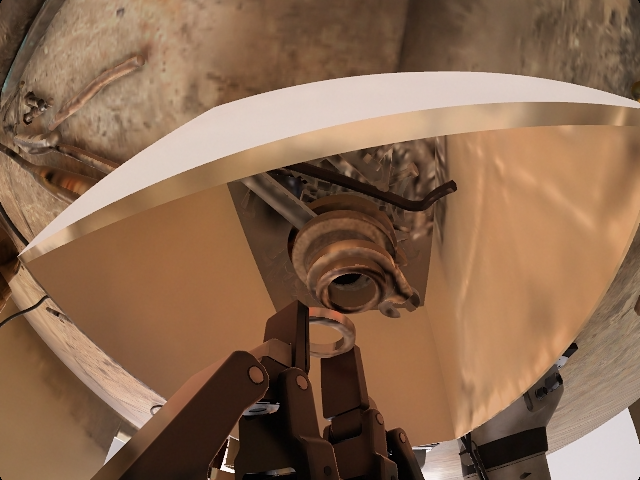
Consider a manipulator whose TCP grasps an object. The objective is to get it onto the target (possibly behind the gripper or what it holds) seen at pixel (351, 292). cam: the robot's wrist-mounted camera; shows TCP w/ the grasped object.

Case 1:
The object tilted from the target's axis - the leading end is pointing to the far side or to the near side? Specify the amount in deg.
Near side, 1.1°

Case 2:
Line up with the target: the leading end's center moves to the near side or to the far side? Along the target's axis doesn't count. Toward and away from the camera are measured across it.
Near side

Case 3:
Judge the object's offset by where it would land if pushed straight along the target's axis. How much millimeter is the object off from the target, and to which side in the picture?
15.1 mm to the left

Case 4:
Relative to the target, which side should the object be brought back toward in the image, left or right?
Right

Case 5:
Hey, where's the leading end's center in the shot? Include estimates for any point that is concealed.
(319, 330)

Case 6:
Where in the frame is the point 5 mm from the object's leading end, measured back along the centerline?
(317, 338)

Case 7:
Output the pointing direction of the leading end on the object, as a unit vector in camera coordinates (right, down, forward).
[0.10, -0.58, 0.80]

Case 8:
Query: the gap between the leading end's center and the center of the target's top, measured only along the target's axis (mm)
16.1 mm

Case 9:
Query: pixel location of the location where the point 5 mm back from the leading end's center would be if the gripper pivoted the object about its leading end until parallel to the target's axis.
(318, 338)

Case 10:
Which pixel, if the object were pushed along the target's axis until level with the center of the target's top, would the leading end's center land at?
(321, 306)

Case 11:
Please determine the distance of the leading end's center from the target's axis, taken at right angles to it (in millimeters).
19.1 mm
